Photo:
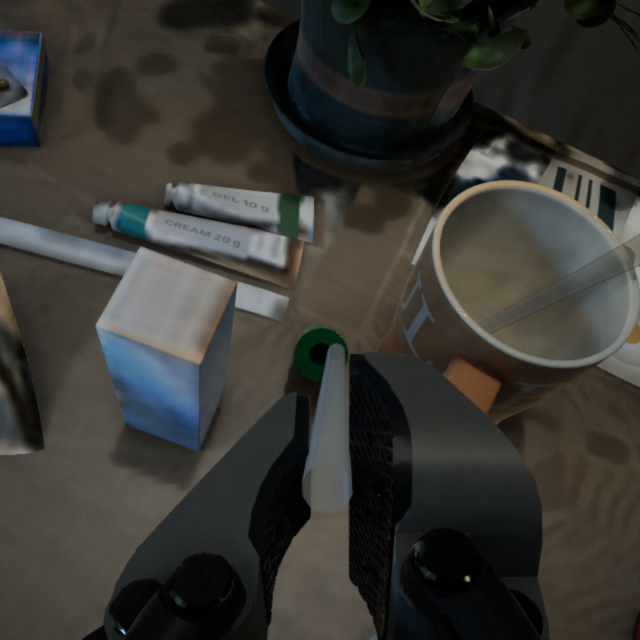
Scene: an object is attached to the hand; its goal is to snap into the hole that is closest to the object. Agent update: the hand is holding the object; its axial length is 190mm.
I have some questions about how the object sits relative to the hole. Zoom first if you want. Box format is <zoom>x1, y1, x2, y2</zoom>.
<zoom>290, 300, 390, 400</zoom>
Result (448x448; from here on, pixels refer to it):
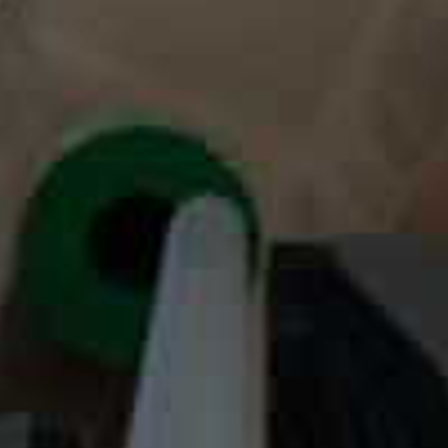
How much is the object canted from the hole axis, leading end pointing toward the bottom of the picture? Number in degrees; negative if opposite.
-1
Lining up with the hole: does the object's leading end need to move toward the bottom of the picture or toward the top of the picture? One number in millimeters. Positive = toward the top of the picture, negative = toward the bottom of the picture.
-3.4
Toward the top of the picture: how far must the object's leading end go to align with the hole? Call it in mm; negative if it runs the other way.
-3.4
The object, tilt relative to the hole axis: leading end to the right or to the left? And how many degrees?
right, 3°
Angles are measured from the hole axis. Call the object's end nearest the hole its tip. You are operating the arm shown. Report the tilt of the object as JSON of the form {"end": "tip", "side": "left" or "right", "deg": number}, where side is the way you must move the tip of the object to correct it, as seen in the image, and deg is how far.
{"end": "tip", "side": "left", "deg": 3}
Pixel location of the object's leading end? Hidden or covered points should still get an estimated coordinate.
[207, 232]
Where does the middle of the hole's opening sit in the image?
[140, 247]
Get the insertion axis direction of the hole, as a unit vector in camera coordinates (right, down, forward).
[-0.02, -0.04, 1.00]
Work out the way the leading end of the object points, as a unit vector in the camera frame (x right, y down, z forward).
[0.03, -0.06, 1.00]
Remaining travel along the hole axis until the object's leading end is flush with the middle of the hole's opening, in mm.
Can't tell exactly when looking along the axis: probably 0 to 29 mm. A look from the side would settle it.
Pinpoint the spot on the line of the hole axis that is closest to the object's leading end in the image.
[144, 264]
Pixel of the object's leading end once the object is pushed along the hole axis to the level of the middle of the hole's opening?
[200, 216]
